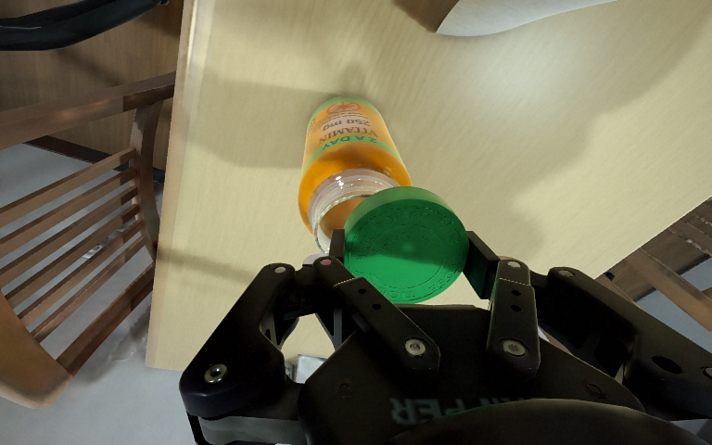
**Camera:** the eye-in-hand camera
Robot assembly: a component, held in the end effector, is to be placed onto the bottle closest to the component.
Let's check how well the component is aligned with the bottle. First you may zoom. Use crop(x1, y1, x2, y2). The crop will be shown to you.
crop(260, 50, 560, 350)
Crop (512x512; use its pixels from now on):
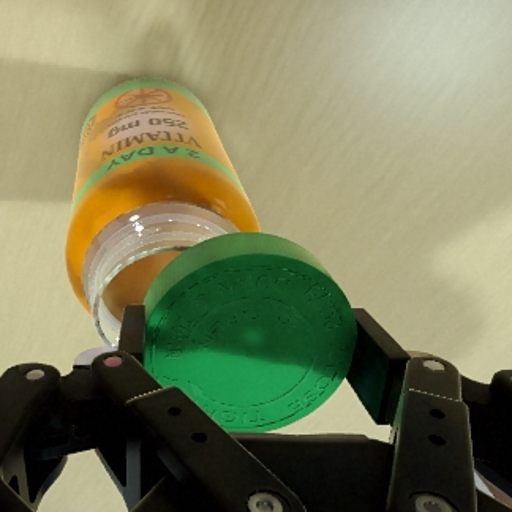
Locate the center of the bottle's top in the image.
[173, 314]
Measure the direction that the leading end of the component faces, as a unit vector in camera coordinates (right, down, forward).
[-0.03, -0.46, 0.89]
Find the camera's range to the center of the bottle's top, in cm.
18.2 cm
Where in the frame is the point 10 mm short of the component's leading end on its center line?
[244, 341]
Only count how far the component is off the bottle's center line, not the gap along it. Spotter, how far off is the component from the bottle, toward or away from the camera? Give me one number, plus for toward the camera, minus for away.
+1.8 mm
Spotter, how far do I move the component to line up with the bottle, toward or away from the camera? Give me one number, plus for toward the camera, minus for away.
-1.8 mm
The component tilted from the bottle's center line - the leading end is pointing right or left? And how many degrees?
Right, 1°
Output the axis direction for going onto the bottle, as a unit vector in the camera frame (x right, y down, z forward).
[-0.09, -0.60, 0.79]
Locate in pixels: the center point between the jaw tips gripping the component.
[237, 323]
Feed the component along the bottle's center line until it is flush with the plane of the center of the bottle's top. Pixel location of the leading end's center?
[229, 296]
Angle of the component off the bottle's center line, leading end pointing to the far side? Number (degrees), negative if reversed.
+11
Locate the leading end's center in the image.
[239, 325]
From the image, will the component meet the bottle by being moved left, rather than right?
Yes
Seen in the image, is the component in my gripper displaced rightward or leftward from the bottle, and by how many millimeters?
Rightward, 22.7 mm
